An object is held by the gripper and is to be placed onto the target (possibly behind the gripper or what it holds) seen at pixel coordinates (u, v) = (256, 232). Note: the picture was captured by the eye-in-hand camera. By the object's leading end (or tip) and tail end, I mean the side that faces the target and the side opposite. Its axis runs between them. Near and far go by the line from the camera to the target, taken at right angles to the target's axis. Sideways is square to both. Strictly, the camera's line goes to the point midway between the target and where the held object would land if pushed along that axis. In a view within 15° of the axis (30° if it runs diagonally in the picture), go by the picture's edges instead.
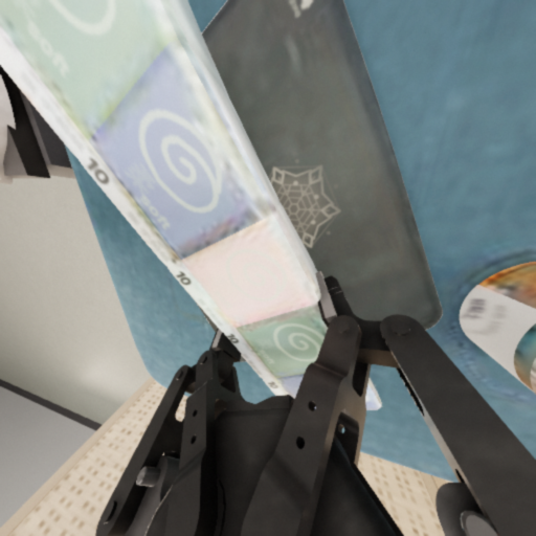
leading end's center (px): [258, 252]
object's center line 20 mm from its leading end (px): [251, 263]
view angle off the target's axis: 20 deg
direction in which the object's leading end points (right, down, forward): [0.18, -0.45, 0.87]
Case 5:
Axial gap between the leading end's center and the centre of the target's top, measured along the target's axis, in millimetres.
Unclear at this size: probably 19 to 35 mm. A closer look would settle it.
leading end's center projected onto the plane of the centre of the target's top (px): [267, 245]
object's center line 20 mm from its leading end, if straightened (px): [249, 259]
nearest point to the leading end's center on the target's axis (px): [244, 236]
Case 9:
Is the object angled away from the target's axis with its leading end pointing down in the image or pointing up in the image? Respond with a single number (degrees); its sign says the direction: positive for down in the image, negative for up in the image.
-10
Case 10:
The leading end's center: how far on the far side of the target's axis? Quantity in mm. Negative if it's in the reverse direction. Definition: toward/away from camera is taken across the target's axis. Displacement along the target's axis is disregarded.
-4.4
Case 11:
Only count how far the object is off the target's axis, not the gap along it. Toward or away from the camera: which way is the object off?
Toward the camera
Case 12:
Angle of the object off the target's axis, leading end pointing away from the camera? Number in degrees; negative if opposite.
0
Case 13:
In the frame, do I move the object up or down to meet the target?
up
